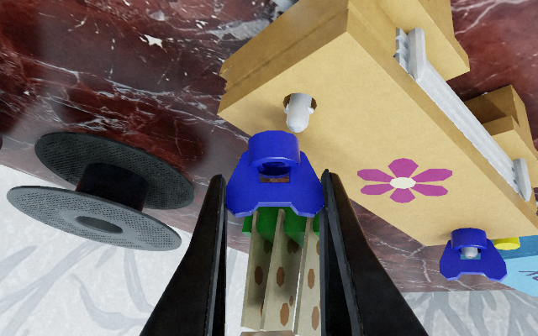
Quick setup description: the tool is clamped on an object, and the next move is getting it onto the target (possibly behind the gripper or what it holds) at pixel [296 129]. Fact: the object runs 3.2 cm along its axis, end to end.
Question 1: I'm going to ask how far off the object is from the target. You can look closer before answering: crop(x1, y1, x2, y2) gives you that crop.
crop(240, 120, 350, 230)
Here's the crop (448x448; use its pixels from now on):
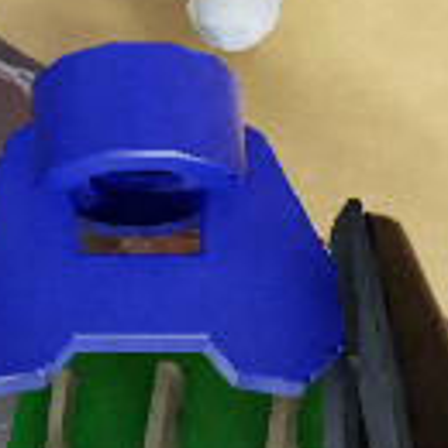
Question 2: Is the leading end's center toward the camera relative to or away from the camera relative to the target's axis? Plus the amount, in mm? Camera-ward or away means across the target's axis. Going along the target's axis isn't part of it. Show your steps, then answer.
Leading end at (135, 89), target at (228, 37)
Gap along the axis ≈ 5.6 mm
Pushed straight on, it lands at (144, 44)
Its miss has a component of 21.2 px away from the camera
Scale that way ≈ 5.51 px/mm
Offset = 21.2 / 5.51 = 3.8 mm
So: 3.8 mm away
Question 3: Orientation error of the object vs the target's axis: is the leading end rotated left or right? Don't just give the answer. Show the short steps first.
Leading end at (135, 89)
30 mm back along its center line: (140, 370)
If it were straight, that would be at (84, 357)
The difference has a component of 57.1 px right
At about 10.73 px/mm, that's 57.1 / 10.73 = 5.3 mm
Its back end leans asin(5.3 / 30) = 10° that way, so its leading end points left
So: left
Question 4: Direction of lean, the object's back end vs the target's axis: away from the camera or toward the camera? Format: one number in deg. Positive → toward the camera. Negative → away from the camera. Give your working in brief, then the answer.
If it were straight, the object would be seen about 58° from end-on
It's seen about 62° from end-on
Its back end leans 62 - 58 = 4° away from the camera, so its leading end points toward the camera
So: -4
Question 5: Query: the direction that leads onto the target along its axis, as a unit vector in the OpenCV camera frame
[0.16, -0.87, 0.47]
